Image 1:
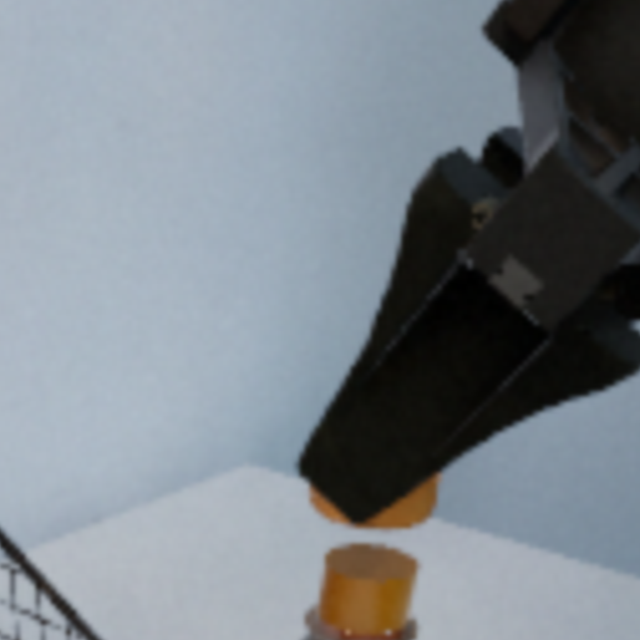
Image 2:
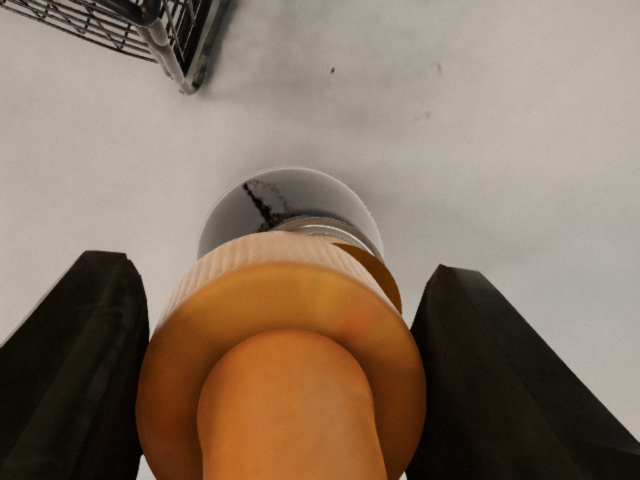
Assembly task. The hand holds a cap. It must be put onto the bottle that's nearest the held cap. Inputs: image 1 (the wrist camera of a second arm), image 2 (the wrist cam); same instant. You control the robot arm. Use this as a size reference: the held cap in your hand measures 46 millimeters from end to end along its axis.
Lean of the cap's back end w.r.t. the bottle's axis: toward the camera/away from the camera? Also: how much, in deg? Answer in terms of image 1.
Toward, 2.6°
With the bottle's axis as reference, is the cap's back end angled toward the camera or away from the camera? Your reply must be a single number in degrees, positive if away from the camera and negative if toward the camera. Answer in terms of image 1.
-2.6
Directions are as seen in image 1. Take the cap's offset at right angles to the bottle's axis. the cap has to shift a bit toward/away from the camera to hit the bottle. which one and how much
away, 10.9 mm
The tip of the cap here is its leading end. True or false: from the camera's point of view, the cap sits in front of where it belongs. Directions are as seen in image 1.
True
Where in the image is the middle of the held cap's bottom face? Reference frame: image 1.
[370, 504]
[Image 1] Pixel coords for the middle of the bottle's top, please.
[371, 562]
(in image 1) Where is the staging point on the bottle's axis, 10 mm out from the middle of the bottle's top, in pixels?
[377, 527]
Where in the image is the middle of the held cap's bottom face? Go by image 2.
[277, 346]
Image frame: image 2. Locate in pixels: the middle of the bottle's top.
[332, 314]
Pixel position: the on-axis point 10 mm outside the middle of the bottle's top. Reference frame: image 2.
[343, 329]
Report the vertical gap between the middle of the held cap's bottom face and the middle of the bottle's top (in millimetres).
20.3 mm
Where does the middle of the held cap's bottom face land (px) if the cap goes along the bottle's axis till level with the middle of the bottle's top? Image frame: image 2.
[267, 312]
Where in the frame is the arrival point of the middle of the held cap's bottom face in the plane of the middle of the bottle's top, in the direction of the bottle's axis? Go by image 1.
[358, 577]
